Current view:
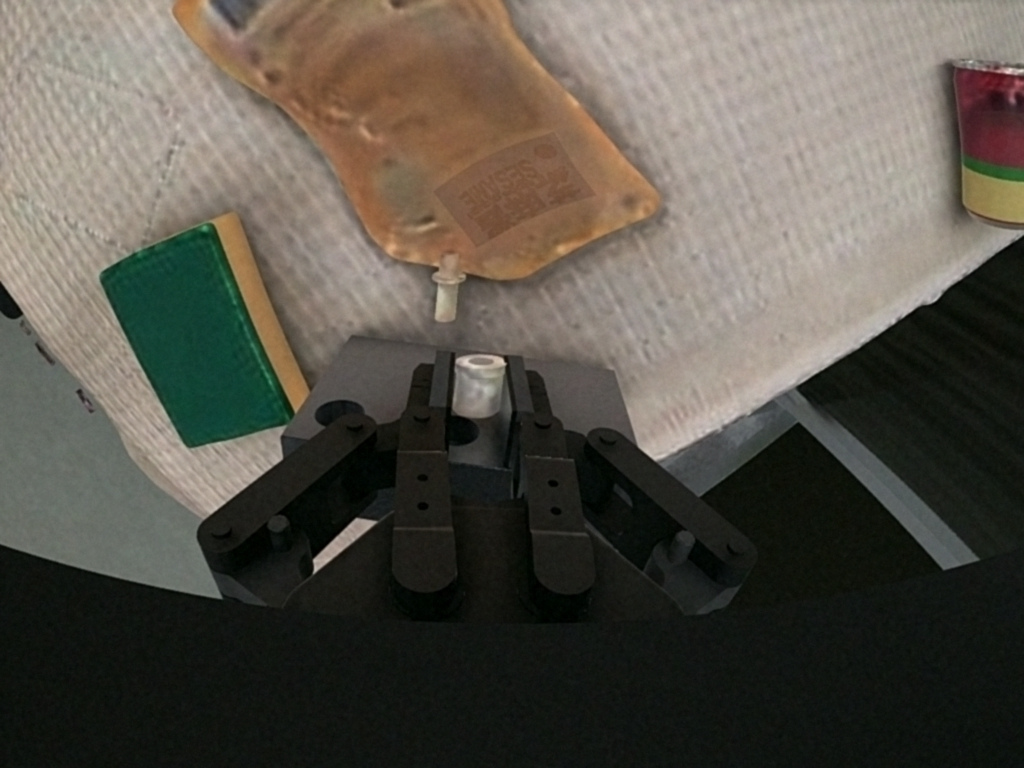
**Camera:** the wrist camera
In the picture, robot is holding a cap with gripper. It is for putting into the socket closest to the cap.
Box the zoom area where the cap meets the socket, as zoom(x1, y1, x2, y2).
zoom(390, 320, 550, 480)
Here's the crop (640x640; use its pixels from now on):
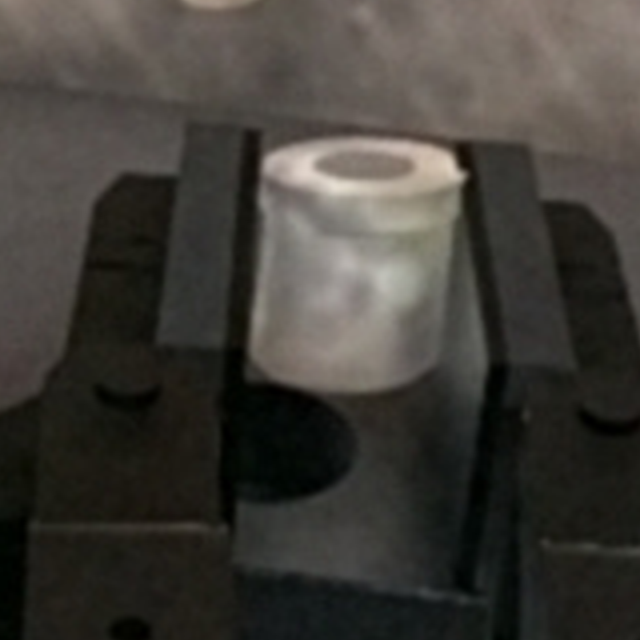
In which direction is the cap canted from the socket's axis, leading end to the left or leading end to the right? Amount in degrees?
0°
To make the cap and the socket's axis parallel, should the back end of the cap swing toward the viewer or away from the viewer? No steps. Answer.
toward
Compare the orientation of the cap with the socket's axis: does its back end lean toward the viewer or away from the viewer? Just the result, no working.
away
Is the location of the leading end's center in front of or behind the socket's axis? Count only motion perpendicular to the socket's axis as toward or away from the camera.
behind
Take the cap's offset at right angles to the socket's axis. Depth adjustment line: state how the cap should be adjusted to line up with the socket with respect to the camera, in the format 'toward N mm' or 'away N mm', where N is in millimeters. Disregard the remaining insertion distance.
toward 3.4 mm
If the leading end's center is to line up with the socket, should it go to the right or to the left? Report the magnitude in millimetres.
6.7 mm left
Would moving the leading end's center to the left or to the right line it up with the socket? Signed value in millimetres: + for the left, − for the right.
6.7
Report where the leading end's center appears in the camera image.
(338,367)
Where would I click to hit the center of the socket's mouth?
(253,439)
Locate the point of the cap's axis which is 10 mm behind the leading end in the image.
(351,257)
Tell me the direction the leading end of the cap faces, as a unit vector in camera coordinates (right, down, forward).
[-0.13, 0.95, 0.29]
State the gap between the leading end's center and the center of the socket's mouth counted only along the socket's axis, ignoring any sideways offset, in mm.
6.2
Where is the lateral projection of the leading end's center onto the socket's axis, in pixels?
(258,379)
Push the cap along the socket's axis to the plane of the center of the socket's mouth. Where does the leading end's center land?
(331,426)
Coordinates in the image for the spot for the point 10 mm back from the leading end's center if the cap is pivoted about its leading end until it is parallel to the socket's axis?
(350,267)
